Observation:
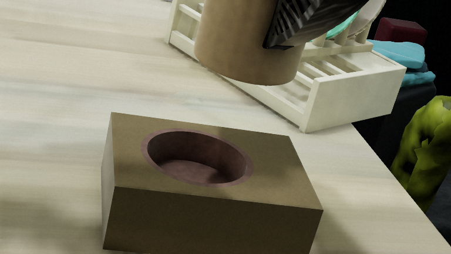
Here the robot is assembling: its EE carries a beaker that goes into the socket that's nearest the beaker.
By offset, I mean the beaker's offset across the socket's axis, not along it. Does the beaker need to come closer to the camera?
Yes.
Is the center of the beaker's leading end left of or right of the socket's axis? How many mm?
Right, 13 mm
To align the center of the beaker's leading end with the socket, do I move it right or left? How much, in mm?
Left, 13 mm
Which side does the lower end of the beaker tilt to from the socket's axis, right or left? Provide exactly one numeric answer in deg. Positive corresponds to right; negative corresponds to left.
-1
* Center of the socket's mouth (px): (197, 156)
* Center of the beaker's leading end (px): (244, 61)
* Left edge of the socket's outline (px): (147, 143)
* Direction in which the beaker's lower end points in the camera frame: [-0.23, 0.86, 0.45]
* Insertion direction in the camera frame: [-0.22, 0.88, 0.43]
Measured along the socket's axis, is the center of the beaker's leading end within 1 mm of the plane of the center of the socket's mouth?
No
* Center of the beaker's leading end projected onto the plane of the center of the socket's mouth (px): (219, 158)
